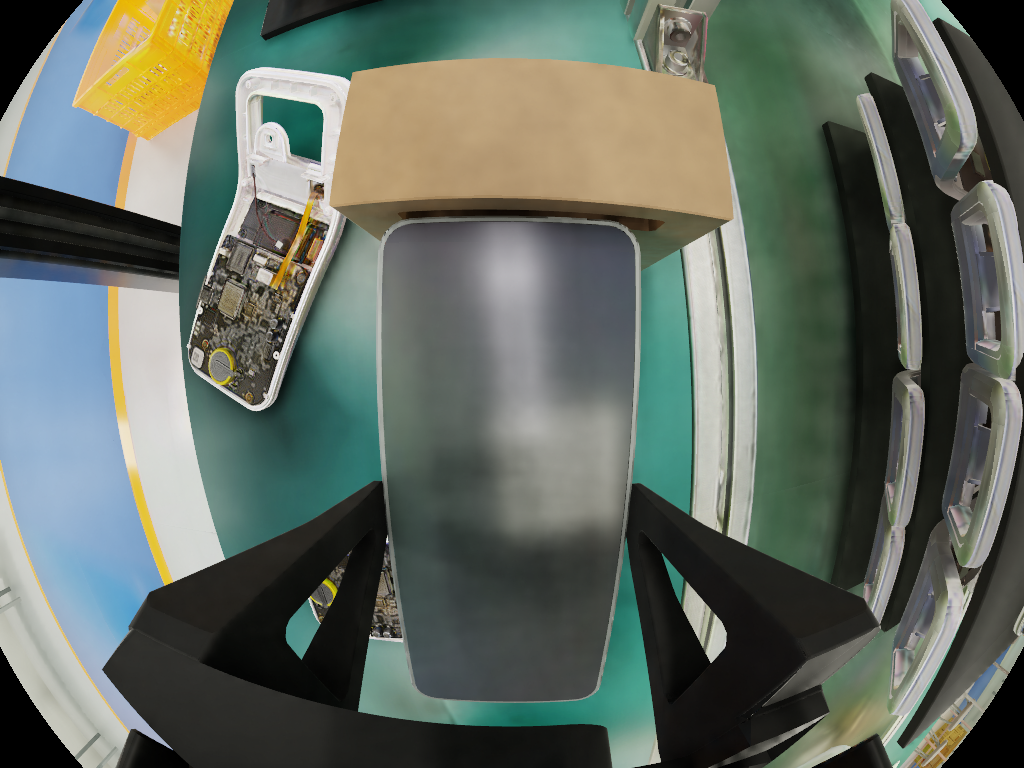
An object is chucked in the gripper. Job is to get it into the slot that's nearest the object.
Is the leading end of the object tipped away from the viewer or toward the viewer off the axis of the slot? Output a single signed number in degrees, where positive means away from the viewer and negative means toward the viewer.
-1
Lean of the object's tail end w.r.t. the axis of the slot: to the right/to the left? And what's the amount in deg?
right, 1°
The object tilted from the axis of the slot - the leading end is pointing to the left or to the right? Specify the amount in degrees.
left, 1°
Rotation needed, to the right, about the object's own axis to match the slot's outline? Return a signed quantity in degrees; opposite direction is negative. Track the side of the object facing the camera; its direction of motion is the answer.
-1
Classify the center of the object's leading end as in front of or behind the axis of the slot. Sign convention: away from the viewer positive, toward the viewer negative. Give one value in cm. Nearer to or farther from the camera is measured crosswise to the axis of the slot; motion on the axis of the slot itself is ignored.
0.0
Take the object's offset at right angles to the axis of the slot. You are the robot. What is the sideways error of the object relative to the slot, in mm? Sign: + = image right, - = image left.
-6 mm
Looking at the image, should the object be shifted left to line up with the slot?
No
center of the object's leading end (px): [509, 219]
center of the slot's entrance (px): [532, 216]
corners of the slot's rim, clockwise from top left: [396, 212], [666, 221], [653, 231], [407, 223]
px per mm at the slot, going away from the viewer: 1.1
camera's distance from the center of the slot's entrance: 11.5 cm
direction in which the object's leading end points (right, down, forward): [0.01, -0.99, -0.11]
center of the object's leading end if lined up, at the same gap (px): [531, 220]
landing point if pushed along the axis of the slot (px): [509, 215]
